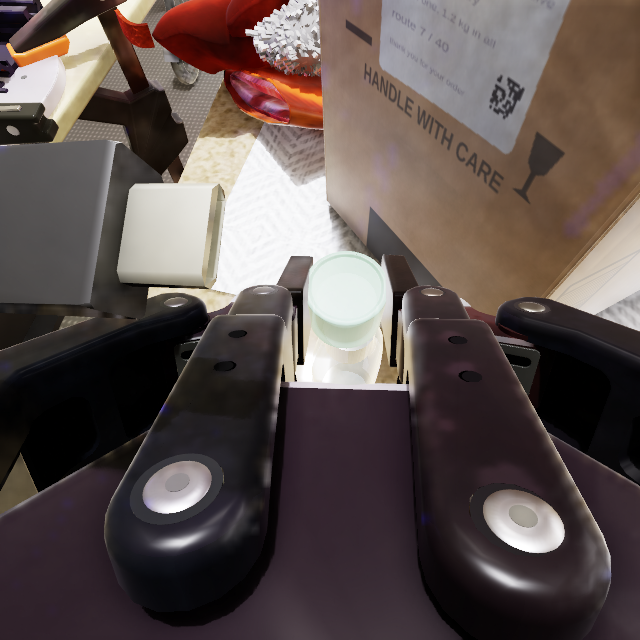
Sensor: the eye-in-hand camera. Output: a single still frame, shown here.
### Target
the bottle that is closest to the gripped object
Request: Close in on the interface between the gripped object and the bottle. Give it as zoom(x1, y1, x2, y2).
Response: zoom(280, 250, 420, 390)
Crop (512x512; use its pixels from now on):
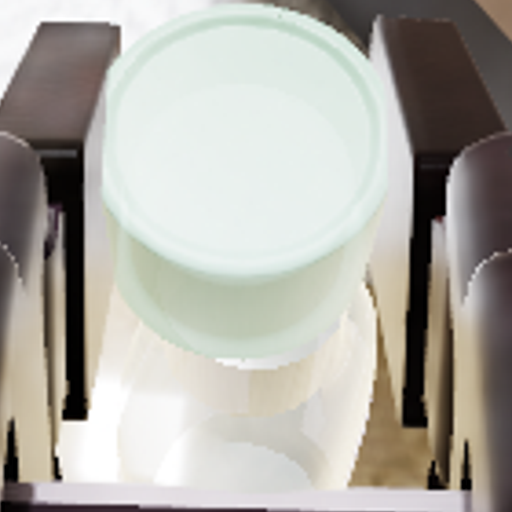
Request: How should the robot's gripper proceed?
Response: Tilt the gripped object's tail end 4° away from the viewer, pivoting on its lower end. Shift the gripped object 2 mm to the right. Then slide it straight on.
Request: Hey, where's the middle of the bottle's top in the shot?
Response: (255, 279)
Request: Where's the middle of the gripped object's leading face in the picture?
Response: (236, 238)
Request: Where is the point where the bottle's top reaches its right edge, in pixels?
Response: (353, 285)
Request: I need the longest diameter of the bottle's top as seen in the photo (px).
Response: 197 px
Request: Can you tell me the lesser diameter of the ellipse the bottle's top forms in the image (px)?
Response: 174 px
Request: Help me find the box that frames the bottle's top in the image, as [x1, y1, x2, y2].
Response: [157, 194, 353, 370]
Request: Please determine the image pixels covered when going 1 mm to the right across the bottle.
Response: 10.2
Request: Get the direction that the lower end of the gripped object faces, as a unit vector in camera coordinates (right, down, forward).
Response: [0.04, 0.40, 0.92]
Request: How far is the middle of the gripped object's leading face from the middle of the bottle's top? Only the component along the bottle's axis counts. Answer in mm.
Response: 8 mm
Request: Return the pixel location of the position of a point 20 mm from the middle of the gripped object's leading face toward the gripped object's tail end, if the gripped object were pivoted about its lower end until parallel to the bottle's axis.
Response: (242, 121)
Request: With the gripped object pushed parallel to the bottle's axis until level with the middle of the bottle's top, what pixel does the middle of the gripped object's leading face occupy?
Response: (235, 276)
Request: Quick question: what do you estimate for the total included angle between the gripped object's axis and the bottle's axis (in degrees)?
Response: 4°
